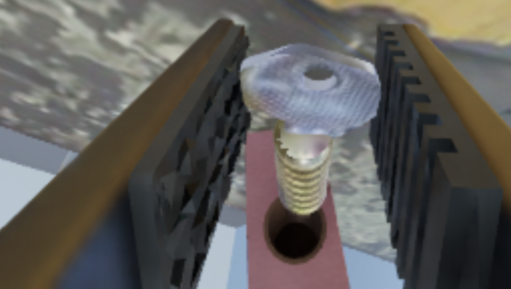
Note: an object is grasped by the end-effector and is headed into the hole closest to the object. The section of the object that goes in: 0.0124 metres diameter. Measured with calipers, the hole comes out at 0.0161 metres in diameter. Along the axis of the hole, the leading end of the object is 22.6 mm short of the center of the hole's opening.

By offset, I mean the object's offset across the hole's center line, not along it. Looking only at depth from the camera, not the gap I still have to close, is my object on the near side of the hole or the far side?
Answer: It's on the far side.
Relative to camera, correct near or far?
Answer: Near
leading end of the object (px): [302, 189]
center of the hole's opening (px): [295, 225]
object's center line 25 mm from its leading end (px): [302, 141]
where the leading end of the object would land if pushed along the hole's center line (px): [302, 219]
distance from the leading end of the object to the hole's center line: 3 mm
